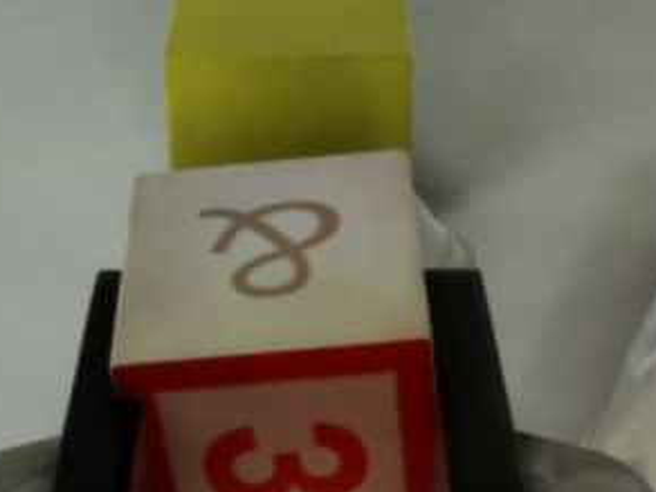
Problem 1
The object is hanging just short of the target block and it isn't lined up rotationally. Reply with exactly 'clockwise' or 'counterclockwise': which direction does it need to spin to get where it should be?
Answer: clockwise

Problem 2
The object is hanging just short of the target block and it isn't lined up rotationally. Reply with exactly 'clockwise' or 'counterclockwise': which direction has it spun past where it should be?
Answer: counterclockwise

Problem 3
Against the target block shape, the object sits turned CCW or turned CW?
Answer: CCW

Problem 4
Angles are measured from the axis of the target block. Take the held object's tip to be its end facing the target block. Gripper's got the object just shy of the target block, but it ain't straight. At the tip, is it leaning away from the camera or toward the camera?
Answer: Toward

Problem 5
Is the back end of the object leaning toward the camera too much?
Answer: No

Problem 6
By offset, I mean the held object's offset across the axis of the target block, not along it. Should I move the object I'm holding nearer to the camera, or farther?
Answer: I should move it nearer.

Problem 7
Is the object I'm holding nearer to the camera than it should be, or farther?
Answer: It's farther than it should be.

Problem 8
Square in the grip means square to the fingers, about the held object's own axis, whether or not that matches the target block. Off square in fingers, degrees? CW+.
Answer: -6°

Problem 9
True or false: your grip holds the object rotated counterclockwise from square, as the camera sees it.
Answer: True

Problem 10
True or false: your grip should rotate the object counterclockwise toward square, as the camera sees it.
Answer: False
